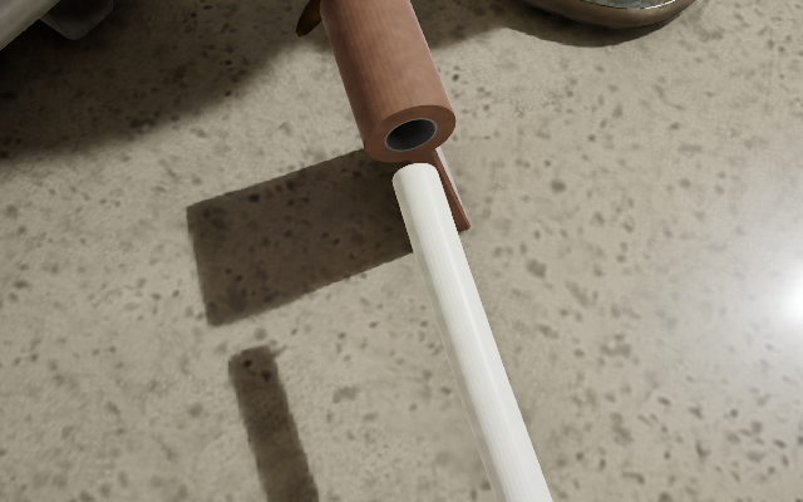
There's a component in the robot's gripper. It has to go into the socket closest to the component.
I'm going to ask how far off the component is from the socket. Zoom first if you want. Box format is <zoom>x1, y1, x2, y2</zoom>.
<zoom>300, 80, 510, 290</zoom>
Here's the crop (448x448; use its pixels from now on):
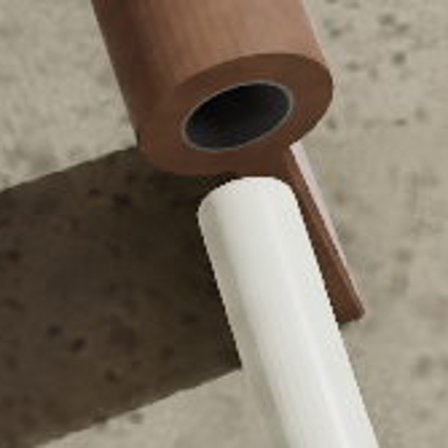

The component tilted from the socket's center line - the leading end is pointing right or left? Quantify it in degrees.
Right, 3°

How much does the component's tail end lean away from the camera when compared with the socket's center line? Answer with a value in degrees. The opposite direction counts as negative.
6

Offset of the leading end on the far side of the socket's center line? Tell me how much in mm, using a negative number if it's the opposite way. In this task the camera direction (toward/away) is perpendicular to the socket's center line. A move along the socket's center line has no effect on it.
-2.8

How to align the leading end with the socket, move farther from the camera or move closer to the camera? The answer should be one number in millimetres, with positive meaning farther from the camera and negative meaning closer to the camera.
2.8

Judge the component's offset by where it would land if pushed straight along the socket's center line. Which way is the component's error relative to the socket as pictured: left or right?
Left

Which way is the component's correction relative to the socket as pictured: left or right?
Right
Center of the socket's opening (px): (237,117)
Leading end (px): (241,192)
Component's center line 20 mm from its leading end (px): (296,376)
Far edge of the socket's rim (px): (246,143)
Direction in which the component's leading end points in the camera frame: [-0.26, -0.92, 0.28]
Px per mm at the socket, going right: 9.5
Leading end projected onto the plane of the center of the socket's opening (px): (212,111)
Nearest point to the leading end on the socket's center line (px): (266,196)
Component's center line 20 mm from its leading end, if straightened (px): (303,367)
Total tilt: 7°
